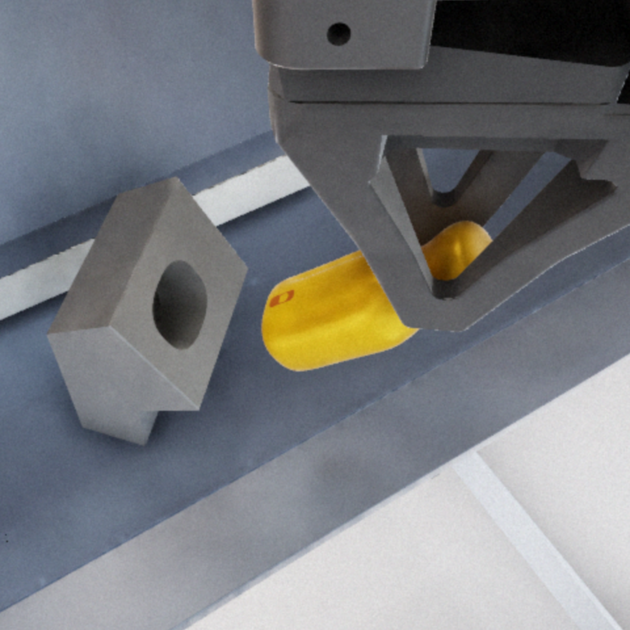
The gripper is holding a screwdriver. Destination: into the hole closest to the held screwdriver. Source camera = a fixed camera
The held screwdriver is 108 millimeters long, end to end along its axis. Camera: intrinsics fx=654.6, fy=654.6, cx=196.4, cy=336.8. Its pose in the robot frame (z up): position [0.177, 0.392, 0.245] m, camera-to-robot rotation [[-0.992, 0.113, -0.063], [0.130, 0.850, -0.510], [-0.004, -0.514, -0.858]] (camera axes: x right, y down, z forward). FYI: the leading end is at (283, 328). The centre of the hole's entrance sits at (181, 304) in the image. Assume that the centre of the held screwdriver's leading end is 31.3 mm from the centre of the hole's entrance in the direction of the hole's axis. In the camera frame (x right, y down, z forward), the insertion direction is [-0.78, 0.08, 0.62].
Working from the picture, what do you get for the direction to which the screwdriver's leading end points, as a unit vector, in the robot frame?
[0.64, -0.24, -0.73]
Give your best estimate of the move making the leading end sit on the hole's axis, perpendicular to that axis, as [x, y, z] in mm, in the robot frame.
[5.7, -6.1, 11.2]
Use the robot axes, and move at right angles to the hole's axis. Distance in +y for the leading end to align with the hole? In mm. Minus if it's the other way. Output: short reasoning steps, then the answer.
Move down in the image ≈ -11.2 mm, along [-0.01, 0.85, -0.53]
Move away from the camera ≈ -8.4 mm, along [-0.67, -0.40, -0.63]
y: -11.2 × 0.85 + -8.4 × -0.4 = -6.2 mm
Answer: -6.2
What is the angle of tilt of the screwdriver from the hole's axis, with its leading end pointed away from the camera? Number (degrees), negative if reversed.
7
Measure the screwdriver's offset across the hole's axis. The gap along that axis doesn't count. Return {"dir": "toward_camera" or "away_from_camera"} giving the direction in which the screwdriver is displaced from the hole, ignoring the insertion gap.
{"dir": "away_from_camera"}
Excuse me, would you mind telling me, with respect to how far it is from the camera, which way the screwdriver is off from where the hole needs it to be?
Too far from the camera
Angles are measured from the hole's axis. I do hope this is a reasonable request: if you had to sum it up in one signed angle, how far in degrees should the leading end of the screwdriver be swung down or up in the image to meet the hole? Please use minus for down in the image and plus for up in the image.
+10°
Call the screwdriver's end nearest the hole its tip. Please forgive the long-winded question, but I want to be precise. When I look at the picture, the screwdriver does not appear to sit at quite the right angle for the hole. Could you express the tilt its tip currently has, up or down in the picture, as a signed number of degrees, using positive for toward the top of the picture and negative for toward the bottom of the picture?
-10°
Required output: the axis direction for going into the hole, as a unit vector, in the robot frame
[0.75, -0.35, -0.57]
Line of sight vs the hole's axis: 51°
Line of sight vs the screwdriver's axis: 52°
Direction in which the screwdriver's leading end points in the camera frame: [-0.67, 0.24, 0.71]
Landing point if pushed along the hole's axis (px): (201, 337)
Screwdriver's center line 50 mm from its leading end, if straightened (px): (454, 311)
